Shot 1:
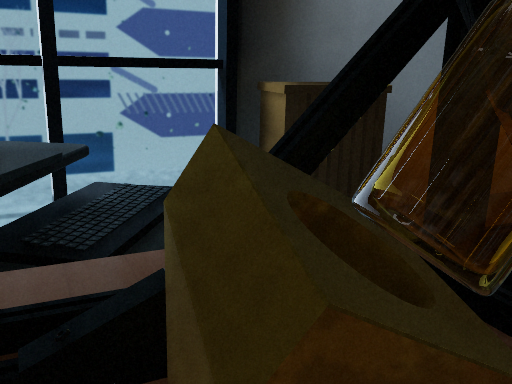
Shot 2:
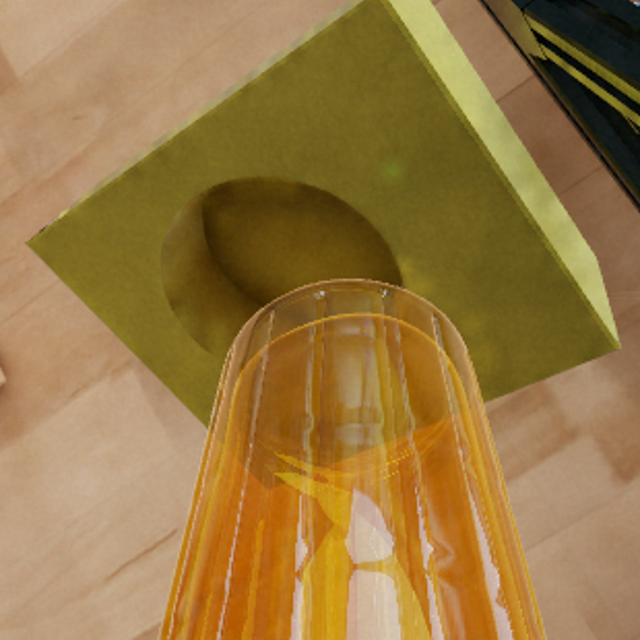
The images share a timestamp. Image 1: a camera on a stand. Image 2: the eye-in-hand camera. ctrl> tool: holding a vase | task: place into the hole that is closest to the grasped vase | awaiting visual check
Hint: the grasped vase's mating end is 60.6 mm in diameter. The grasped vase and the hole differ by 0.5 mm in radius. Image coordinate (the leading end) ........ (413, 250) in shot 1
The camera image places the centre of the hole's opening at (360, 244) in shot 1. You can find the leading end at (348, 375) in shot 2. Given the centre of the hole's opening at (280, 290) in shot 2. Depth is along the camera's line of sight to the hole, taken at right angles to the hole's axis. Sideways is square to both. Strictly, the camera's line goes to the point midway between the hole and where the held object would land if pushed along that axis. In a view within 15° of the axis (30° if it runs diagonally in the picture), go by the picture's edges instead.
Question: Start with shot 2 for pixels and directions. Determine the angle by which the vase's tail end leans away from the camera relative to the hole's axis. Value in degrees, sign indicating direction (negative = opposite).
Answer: -4

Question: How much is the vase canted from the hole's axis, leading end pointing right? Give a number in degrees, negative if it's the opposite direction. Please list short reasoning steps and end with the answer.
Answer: Leading end at (348, 375)
50 mm back along its center line: (352, 566)
If it were straight, that would be at (296, 566)
The difference has a component of 51.3 px right
At about 5.55 px/mm, that's 51.3 / 5.55 = 9.2 mm
Its tail end leans asin(9.2 / 50) = 11° that way, so its leading end points left
Final answer: -11

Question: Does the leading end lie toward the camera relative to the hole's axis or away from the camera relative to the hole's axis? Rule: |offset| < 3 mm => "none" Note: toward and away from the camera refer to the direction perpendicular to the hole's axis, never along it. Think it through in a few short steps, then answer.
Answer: Shot 2: leading end at (348, 375), hole at (280, 290)
Shot 1: leading end at (413, 250), hole at (360, 244)
Let g be the gap along the axis, d the offset away from shot 2's camera, and s the offset to the right in shot 2
s ≈ 23.1 mm
In shot 2 it looks 11.7 mm out along the axis: 0.63 g + 0.77 d - 0.09 s = 11.7
In shot 1 it looks 10.6 mm out along the axis: 0.98 g - 0.04 d + 0.21 s = 10.6
Solving: g = 6.4 mm, d = 12.7 mm
Final answer: away

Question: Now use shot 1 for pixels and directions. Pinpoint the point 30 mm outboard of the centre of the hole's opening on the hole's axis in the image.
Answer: (415, 174)

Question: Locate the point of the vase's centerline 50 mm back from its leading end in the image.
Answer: (494, 139)

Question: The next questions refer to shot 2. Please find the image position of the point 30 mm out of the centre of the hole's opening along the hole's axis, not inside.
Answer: (239, 373)

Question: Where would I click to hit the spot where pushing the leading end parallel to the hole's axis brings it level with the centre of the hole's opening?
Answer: (353, 358)

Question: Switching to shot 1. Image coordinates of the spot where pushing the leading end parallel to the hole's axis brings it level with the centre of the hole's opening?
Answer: (403, 262)
